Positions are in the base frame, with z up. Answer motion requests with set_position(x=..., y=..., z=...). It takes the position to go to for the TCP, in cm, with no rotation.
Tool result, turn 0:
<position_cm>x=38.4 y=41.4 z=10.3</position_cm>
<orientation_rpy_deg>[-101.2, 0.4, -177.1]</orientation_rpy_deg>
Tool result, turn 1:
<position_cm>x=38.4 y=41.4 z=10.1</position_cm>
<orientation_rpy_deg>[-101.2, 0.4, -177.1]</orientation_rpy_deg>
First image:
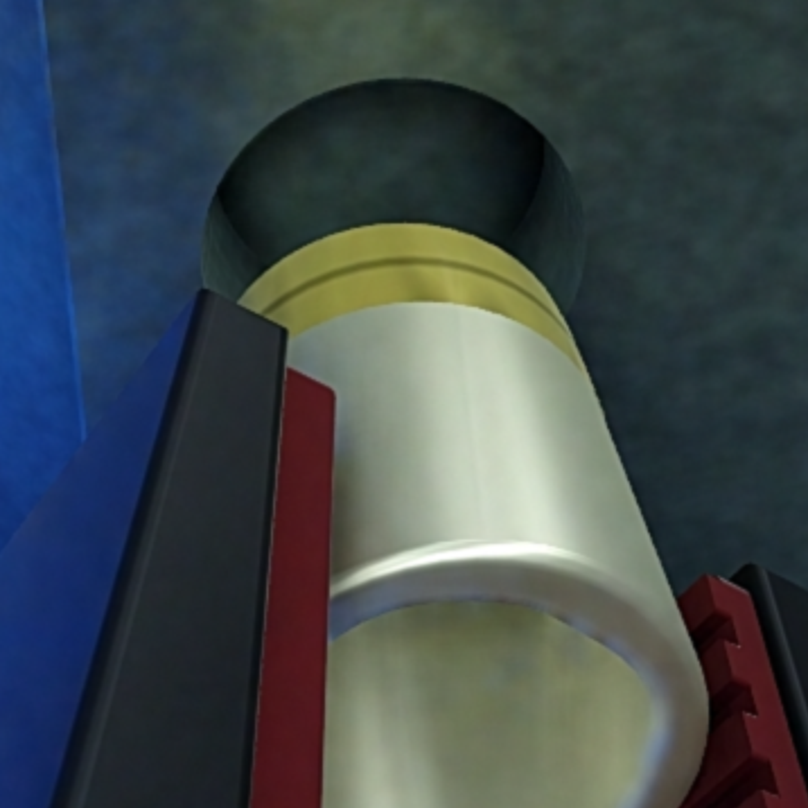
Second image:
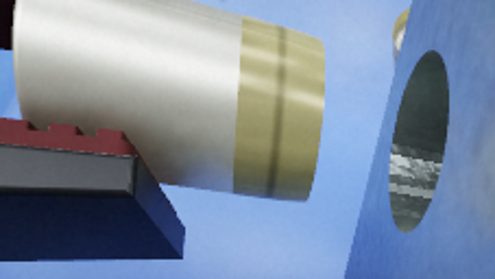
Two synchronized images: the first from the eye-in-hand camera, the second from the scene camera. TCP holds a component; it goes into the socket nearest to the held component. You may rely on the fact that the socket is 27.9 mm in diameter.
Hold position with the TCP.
set_position(x=38.4, y=41.4, z=10.1)

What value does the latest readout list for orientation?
[-101.2, 0.4, -177.1]
